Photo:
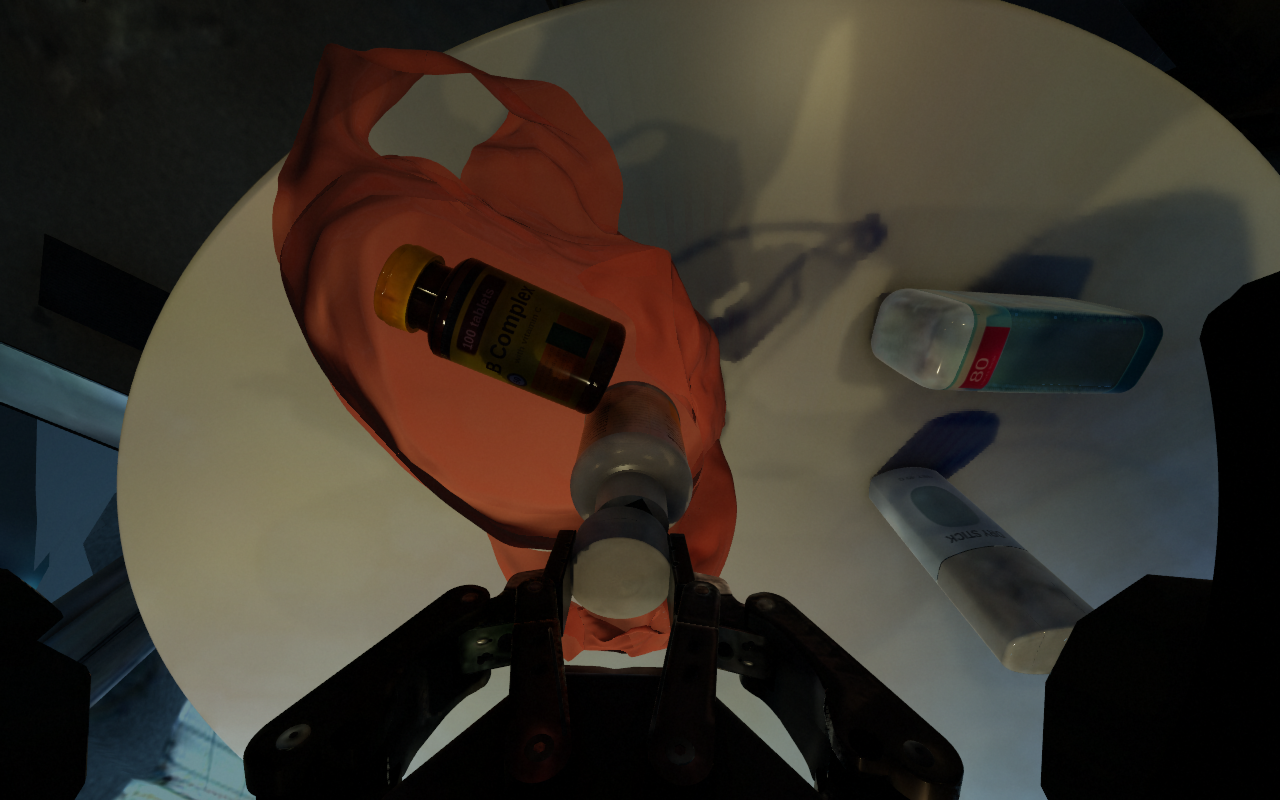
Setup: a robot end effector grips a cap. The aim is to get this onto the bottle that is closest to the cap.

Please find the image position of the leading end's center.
(621, 545)
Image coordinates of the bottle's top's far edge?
(630, 556)
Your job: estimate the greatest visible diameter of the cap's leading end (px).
93
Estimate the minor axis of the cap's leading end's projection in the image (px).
74
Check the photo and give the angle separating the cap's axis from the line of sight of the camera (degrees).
40.5
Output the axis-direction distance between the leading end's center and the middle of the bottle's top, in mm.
2.7
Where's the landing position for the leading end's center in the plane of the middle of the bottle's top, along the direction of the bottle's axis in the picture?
(622, 540)
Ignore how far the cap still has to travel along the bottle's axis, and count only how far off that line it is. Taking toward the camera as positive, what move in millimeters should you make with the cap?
7.4 mm
